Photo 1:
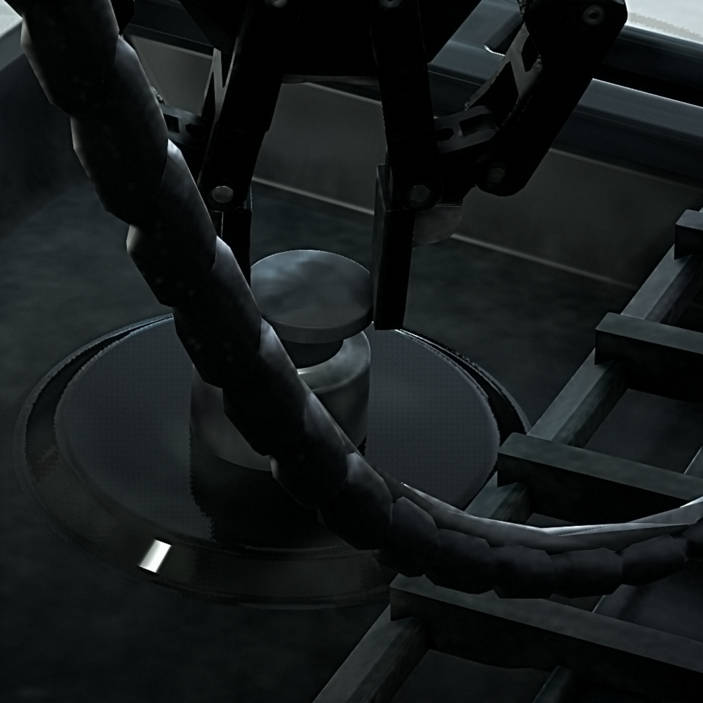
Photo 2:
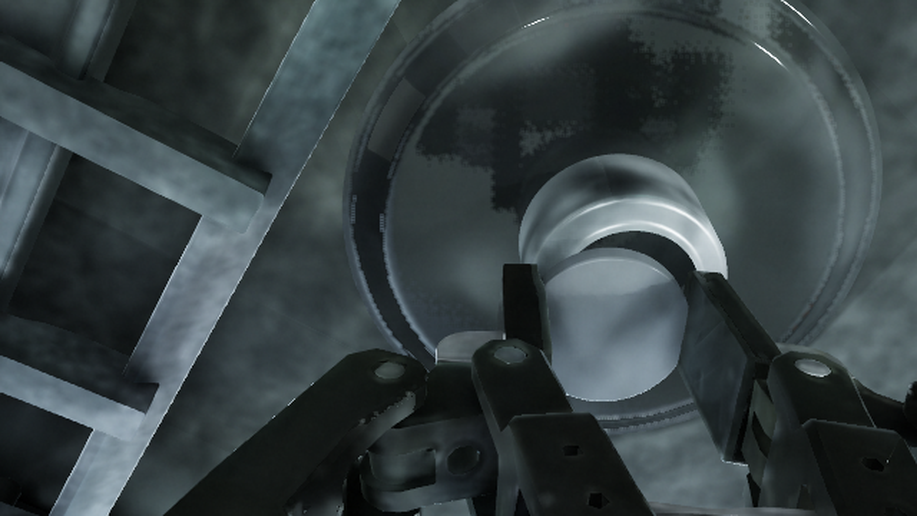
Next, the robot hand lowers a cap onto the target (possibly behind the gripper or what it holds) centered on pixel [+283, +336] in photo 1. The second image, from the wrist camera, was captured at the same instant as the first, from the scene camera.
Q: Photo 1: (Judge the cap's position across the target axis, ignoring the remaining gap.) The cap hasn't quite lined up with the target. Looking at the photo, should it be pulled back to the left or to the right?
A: It should be pulled back to the left.

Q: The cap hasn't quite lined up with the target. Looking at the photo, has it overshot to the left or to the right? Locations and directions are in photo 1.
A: It has overshot to the right.

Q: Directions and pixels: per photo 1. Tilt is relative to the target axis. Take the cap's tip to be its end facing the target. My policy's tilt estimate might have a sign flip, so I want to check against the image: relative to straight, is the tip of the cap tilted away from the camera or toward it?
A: The tip is tilted away from the camera.

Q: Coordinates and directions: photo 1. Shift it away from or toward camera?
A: Toward
